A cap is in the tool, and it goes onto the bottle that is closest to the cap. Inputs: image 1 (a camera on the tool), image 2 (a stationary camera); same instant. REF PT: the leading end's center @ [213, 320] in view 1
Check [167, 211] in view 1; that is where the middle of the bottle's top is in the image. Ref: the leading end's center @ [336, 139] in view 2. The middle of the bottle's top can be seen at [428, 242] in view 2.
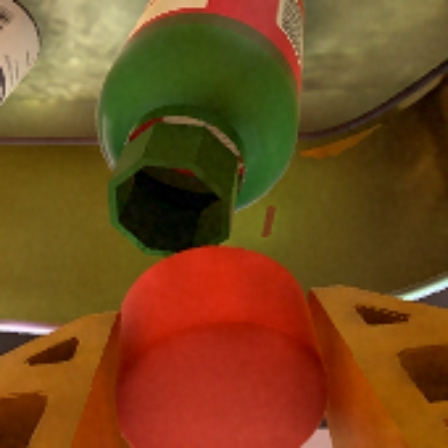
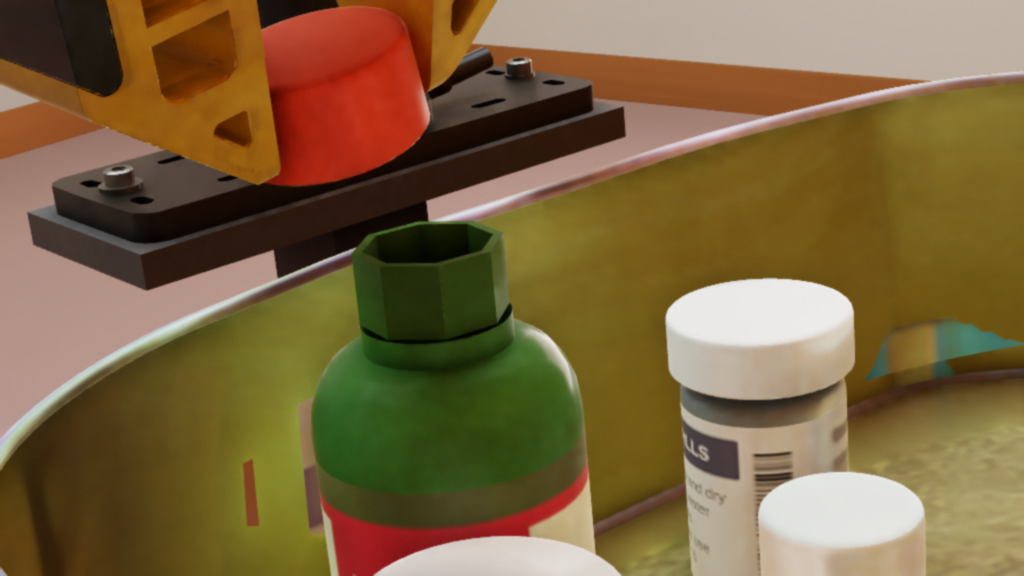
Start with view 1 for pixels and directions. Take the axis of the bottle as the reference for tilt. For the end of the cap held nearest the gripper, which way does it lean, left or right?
right
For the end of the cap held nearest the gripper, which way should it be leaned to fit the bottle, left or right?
left
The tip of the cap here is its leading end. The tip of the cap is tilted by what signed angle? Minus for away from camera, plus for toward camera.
-8°
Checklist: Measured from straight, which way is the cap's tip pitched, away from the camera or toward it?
The tip is pitched 8° away from the camera.
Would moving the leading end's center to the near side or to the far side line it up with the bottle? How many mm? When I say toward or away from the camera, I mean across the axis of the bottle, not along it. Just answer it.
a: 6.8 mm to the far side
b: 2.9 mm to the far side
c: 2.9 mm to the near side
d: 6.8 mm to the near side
c
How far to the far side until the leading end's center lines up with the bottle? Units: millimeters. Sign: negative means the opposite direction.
-2.9
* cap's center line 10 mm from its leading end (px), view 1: [219, 377]
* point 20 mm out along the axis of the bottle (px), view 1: [138, 306]
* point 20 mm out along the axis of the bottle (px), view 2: [413, 107]
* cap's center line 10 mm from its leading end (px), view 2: [317, 76]
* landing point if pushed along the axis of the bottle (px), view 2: [351, 252]
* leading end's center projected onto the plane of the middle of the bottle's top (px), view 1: [228, 240]
